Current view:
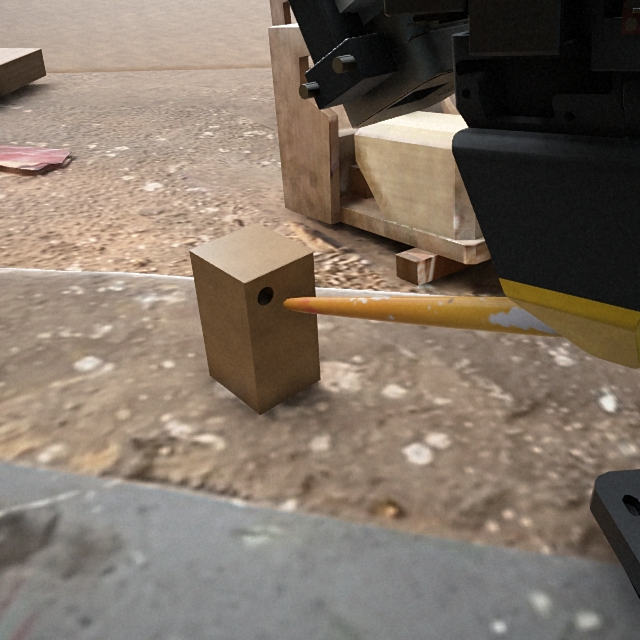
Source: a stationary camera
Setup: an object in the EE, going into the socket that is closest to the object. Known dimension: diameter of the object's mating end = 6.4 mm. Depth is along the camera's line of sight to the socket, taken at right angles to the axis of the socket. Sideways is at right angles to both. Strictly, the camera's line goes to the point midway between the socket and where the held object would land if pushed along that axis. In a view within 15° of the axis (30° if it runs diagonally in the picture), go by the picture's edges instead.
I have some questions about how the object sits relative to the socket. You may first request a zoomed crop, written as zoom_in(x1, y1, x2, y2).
zoom_in(220, 260, 330, 370)
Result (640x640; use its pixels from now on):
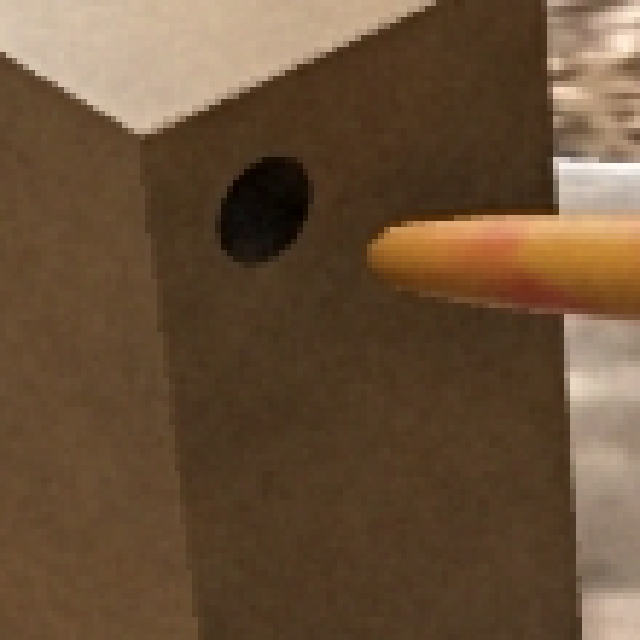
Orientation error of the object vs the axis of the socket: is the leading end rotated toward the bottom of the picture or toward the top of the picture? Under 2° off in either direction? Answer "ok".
Down
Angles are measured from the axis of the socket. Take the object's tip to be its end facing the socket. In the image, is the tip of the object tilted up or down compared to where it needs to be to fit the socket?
down
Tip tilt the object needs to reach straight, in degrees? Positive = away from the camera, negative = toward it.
-14°
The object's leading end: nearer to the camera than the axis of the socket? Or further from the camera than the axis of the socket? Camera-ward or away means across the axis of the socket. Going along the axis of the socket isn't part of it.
Further
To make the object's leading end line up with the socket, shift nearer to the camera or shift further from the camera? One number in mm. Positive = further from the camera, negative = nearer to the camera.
-6.6
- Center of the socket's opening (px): (265, 210)
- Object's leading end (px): (378, 256)
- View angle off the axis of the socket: 46°
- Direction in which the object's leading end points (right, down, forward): [-0.63, -0.05, 0.78]
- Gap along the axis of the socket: 5.7 mm
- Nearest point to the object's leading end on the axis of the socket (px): (314, 239)
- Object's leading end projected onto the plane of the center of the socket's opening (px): (328, 226)
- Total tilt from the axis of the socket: 21°
